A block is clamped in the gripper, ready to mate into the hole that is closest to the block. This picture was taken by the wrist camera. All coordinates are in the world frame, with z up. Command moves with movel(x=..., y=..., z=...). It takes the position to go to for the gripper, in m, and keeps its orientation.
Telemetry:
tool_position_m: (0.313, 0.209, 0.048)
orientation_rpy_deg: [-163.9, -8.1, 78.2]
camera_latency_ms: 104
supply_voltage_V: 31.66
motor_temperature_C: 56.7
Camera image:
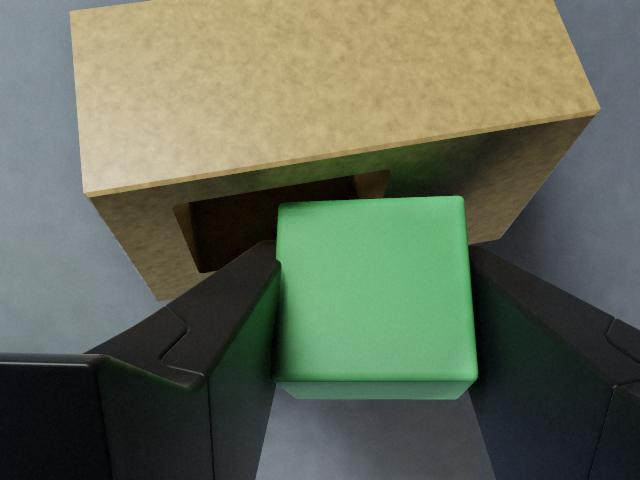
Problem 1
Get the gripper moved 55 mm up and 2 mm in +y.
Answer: movel(x=0.313, y=0.211, z=0.103)
